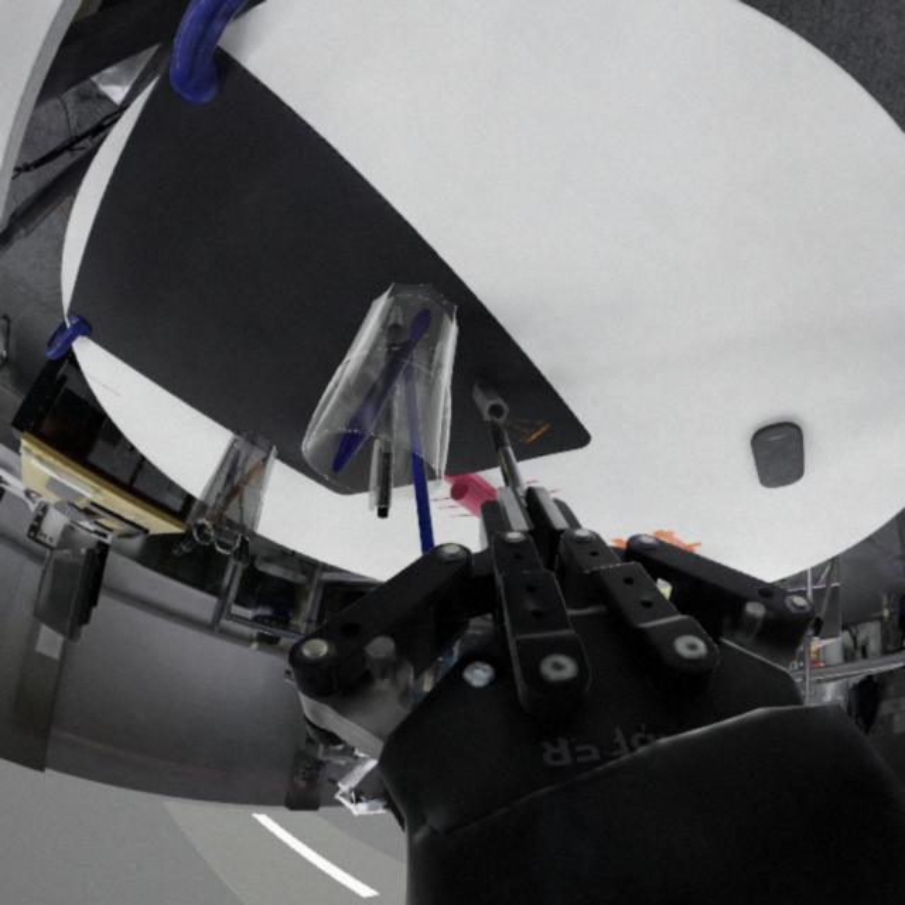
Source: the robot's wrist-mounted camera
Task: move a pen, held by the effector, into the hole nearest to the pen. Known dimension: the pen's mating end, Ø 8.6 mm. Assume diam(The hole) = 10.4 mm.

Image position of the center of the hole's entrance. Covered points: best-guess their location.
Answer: (496, 411)
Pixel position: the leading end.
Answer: (492, 417)
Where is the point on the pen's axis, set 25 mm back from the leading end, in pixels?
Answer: (496, 428)
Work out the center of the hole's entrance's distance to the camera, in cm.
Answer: 29.6 cm
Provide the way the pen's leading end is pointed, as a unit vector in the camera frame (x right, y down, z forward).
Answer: [0.00, -0.33, 0.95]
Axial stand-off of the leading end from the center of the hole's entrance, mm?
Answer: Can't tell exactly from this far: about 0 to 19 mm. A closer look would help.
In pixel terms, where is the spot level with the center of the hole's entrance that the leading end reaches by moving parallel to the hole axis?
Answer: (489, 413)
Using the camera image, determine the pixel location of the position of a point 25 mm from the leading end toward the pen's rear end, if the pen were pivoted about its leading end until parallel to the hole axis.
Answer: (499, 428)
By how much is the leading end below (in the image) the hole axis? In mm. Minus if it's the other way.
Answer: 1
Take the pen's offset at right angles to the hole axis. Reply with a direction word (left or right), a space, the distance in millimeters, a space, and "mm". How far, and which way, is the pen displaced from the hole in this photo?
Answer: left 4 mm
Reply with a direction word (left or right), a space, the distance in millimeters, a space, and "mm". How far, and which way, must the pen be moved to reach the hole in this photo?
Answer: right 4 mm
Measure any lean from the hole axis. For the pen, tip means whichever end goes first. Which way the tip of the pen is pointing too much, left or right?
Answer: It points too much to the right.
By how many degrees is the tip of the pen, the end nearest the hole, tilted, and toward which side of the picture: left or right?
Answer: 4° to the right
